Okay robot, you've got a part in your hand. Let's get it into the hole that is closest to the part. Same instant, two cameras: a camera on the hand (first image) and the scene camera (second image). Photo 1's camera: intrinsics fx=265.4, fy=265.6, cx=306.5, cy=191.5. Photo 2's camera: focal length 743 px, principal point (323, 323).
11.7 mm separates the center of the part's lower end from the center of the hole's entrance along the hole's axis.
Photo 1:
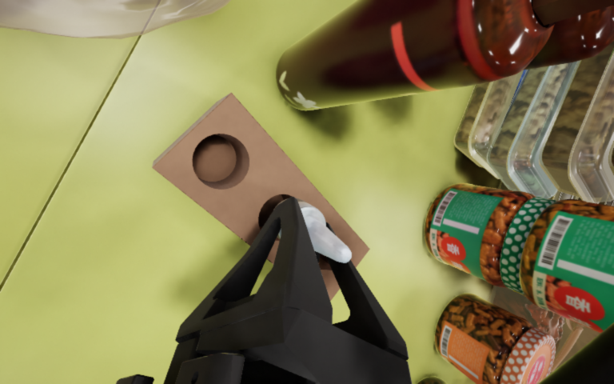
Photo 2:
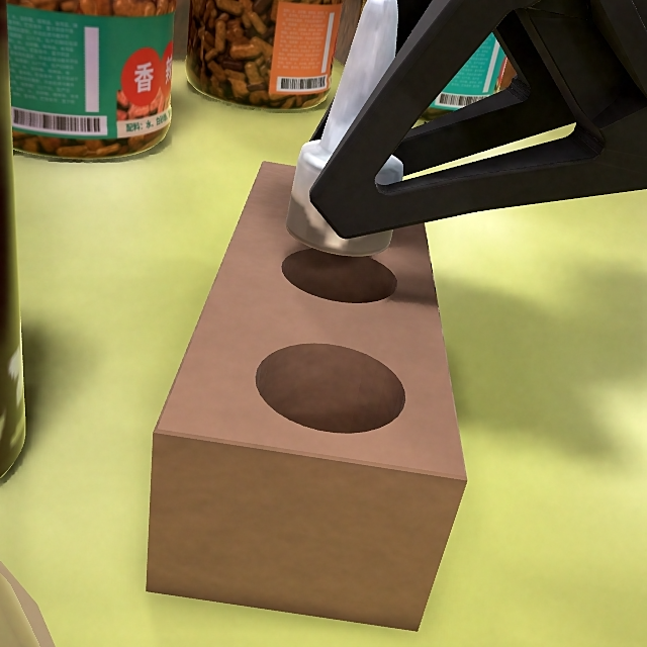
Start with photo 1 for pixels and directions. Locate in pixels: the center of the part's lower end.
(290, 219)
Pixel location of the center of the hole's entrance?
(281, 217)
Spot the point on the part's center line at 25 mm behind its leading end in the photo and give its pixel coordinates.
(309, 232)
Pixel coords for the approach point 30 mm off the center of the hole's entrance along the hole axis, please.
(302, 231)
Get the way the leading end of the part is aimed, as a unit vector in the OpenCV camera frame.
[-0.47, -0.20, 0.86]
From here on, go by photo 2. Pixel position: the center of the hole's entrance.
(339, 273)
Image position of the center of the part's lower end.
(337, 234)
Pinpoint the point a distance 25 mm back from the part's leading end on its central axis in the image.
(356, 141)
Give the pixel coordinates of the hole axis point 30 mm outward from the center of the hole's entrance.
(358, 168)
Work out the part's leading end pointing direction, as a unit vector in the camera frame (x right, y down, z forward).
[-0.17, 0.86, 0.49]
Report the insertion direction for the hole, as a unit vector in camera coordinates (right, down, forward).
[-0.15, 0.85, 0.50]
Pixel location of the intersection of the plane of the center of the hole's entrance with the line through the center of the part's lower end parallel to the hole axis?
(330, 273)
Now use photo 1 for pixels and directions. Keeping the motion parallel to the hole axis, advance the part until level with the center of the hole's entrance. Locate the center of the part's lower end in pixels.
(283, 214)
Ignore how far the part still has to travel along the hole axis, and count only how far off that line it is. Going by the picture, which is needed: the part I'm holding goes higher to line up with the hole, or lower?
lower
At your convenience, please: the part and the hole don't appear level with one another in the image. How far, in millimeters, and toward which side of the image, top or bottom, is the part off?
Toward the top, 2 mm
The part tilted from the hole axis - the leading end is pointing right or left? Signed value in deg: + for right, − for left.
0.3
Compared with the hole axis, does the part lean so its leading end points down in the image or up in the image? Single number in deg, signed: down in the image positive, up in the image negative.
-1.5
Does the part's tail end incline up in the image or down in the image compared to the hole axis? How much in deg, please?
1.5° down
